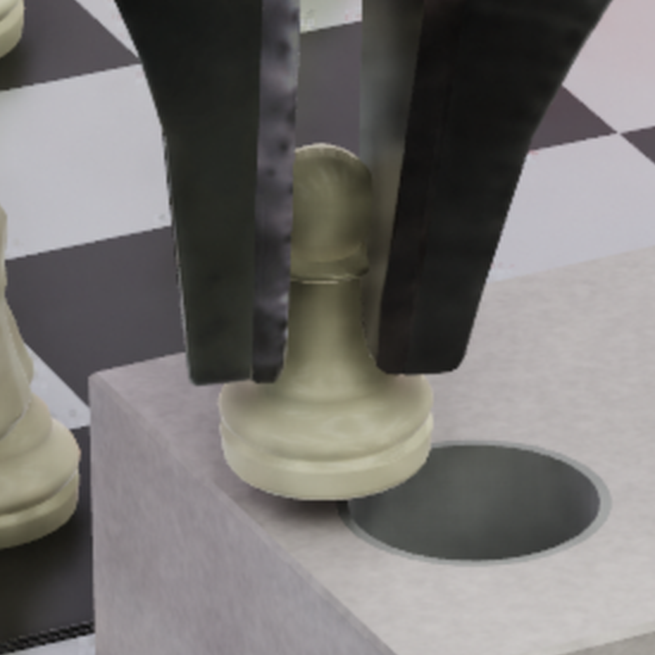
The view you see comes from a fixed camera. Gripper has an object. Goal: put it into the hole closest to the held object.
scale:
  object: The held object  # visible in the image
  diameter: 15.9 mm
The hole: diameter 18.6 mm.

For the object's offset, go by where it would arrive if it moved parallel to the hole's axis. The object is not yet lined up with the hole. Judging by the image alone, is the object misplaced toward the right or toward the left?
Toward the left
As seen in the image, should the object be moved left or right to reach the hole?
Right
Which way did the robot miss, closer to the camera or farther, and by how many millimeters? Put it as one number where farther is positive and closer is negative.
+2.5 mm
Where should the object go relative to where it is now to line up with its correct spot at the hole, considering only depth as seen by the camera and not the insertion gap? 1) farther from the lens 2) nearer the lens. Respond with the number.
2
